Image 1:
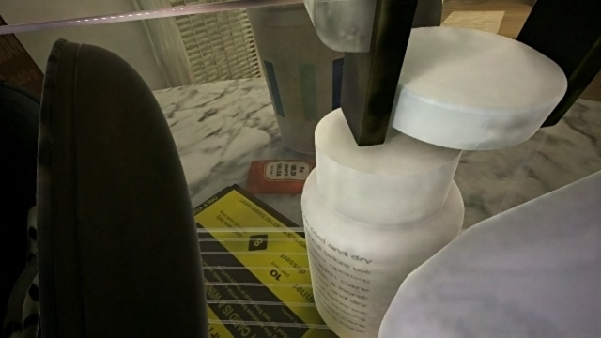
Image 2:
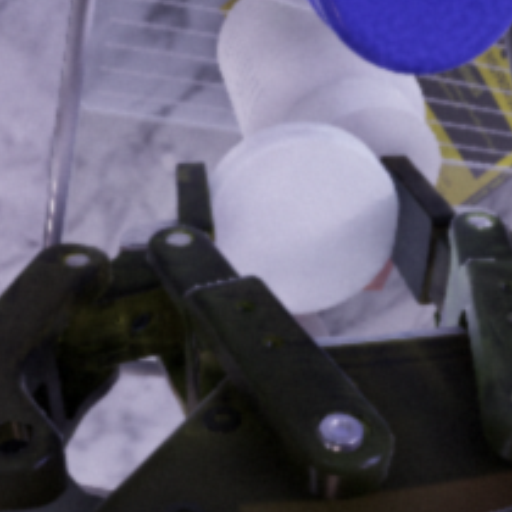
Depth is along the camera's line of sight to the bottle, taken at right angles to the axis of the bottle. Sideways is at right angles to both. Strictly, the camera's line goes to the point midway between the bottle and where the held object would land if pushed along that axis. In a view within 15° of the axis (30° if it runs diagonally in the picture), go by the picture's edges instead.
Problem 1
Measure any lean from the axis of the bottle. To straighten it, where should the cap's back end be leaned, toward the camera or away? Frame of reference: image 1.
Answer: It should be leaned away from the camera.

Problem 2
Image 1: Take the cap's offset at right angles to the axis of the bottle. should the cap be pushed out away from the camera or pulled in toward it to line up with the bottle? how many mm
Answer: pulled in toward the camera, 13.7 mm

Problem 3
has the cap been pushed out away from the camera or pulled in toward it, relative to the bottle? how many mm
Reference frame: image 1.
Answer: pushed out away from the camera, 13.7 mm

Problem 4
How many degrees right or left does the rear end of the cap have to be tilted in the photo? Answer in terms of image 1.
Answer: 7° left.

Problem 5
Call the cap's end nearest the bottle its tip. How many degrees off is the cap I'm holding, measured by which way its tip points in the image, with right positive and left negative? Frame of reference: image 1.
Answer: -7°

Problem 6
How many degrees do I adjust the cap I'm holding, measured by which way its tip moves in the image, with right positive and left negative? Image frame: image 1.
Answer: 7°

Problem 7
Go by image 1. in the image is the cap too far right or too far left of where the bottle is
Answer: too far right

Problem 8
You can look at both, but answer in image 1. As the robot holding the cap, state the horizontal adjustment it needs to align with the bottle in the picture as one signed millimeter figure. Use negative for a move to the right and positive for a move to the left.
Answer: +15.0 mm
